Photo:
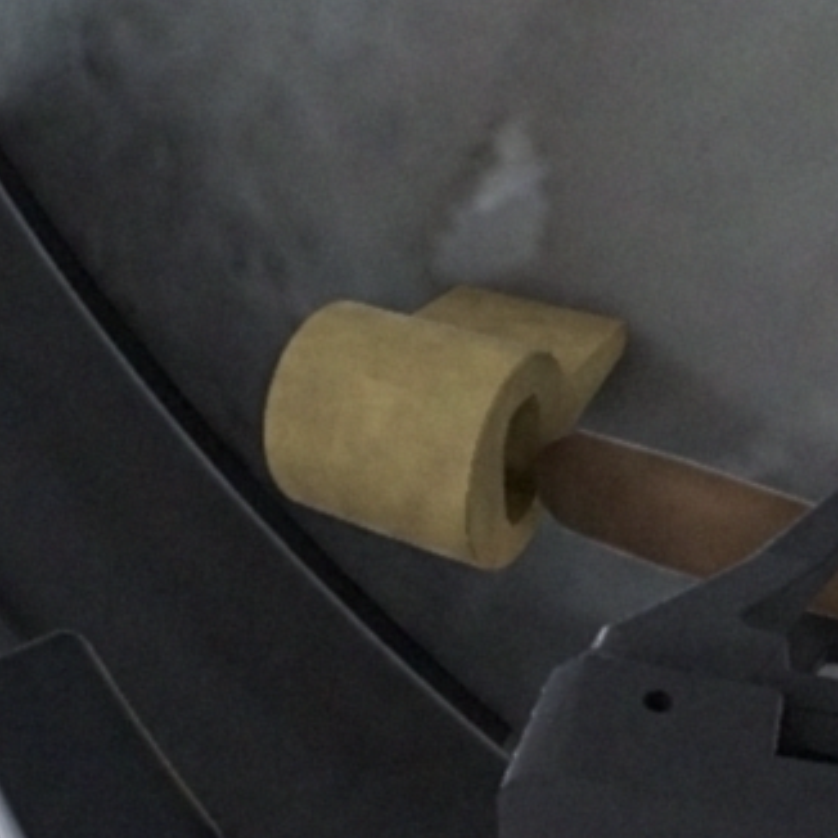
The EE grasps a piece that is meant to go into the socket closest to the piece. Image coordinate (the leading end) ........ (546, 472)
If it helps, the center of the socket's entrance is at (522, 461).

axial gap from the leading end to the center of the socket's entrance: 1 mm
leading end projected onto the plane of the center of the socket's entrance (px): (543, 471)
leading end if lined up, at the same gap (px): (526, 462)
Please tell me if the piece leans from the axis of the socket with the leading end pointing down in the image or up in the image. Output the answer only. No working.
up
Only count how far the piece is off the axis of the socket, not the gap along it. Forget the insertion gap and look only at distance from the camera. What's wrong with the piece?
Too far from the camera.
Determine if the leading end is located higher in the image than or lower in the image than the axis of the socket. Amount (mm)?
1 mm lower
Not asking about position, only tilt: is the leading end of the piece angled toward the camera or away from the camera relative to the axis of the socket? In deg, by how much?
6° away
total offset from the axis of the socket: 12 mm
